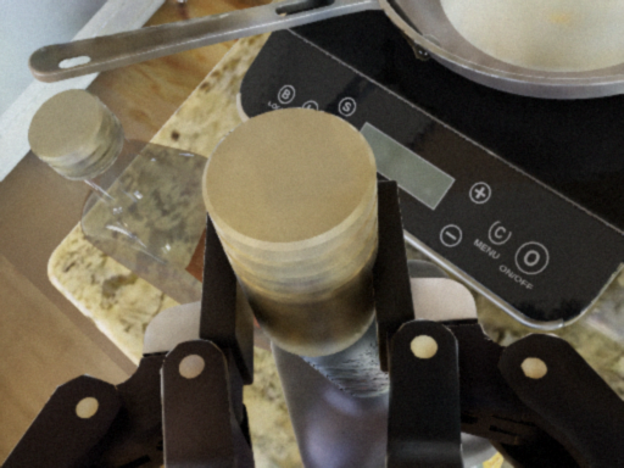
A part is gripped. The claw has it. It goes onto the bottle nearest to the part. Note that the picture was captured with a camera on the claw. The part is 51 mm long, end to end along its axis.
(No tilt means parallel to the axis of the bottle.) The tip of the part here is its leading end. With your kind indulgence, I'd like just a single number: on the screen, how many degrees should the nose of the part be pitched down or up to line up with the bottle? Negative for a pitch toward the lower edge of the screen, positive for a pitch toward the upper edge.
+8°
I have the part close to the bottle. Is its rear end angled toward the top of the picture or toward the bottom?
Top
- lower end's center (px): (315,297)
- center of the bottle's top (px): (328,309)
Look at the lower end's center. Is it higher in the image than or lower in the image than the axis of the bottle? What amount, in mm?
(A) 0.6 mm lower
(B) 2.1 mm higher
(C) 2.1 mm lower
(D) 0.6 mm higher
C
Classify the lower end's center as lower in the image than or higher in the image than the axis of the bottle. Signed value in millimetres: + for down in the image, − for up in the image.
2.1
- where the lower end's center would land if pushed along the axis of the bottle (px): (331,316)
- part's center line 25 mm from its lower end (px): (304,245)
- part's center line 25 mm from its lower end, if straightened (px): (285,262)
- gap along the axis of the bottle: 16.9 mm
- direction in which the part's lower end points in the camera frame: [0.10, 0.52, 0.85]
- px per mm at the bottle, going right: 3.7
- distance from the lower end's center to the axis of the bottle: 2.2 mm
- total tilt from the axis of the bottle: 12°
